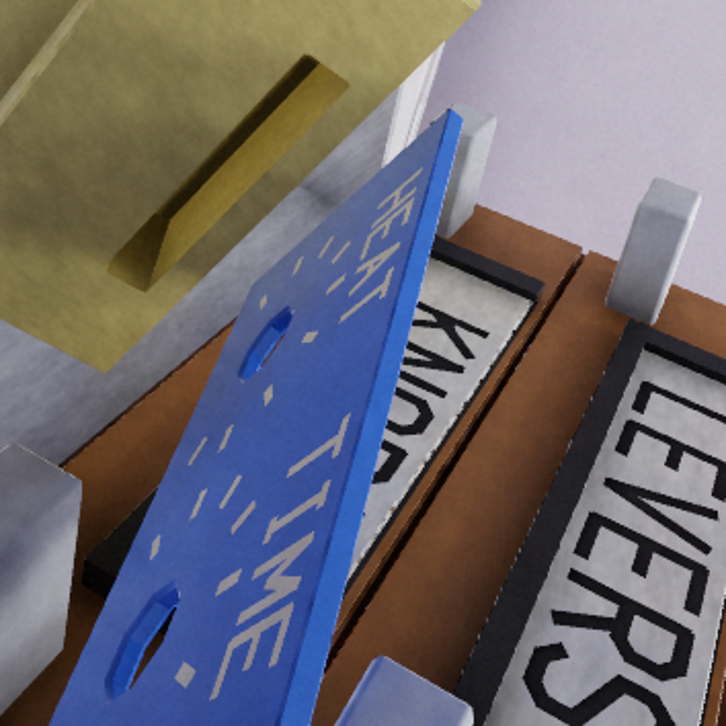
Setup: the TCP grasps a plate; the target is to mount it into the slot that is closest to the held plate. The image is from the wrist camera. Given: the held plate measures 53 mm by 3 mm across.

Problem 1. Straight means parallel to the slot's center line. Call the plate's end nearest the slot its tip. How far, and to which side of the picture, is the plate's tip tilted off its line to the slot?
10° to the right
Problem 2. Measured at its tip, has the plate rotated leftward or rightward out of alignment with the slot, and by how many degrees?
Rightward, 10°
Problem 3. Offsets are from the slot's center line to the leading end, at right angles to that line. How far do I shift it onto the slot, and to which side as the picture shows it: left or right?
21.8 mm to the left
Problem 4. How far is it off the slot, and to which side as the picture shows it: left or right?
21.8 mm to the right
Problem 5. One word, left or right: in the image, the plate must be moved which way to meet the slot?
left
